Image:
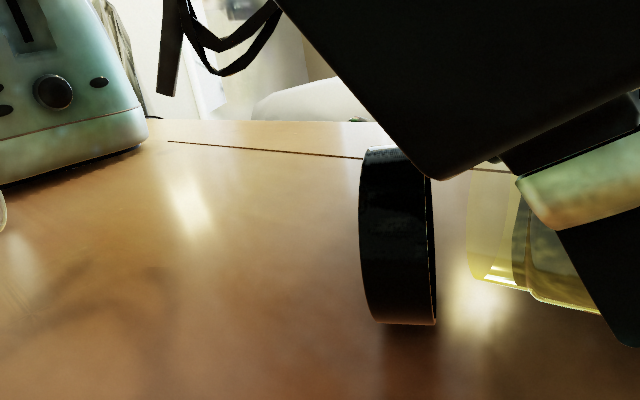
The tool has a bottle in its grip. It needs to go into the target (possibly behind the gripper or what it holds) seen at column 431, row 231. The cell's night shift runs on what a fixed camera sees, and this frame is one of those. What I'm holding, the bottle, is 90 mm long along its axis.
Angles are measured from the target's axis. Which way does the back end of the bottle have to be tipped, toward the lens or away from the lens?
Away from the lens
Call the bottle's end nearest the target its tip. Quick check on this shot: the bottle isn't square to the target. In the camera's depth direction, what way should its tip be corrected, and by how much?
Toward the camera, 19°
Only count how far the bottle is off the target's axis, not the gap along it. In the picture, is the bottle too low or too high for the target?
It's too high in the picture.
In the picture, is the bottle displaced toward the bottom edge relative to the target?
No
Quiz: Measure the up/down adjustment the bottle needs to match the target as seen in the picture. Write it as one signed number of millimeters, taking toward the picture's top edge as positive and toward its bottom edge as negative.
-7 mm
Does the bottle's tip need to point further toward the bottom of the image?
Yes
